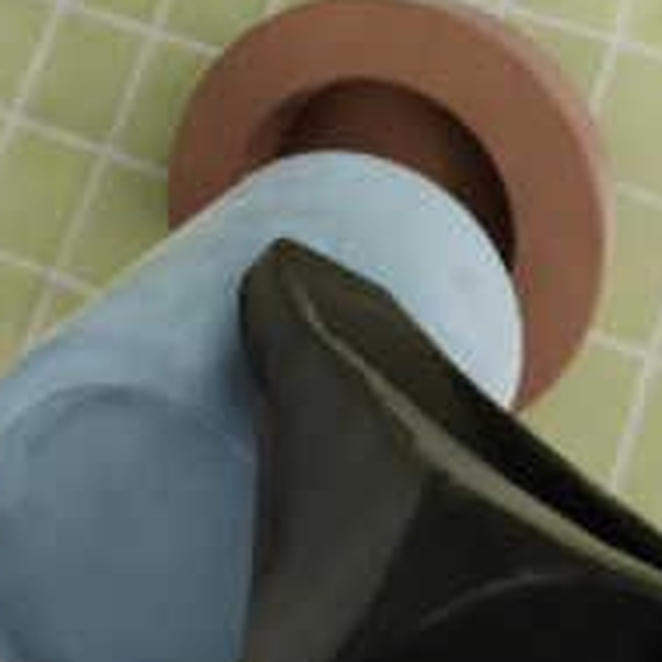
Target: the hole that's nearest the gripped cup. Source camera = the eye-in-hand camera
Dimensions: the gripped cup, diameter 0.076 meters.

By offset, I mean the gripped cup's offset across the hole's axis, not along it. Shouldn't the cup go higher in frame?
Yes
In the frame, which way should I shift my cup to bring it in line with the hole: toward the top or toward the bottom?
top
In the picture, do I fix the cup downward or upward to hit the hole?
Fix it upward in the picture.
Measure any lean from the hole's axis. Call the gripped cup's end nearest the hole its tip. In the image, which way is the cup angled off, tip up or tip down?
Tip down
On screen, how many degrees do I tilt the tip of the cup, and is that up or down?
3°, up
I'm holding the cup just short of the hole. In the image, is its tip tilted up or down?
Down
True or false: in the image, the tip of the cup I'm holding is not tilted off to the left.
False
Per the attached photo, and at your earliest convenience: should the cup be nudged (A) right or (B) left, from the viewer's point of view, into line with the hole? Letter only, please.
B
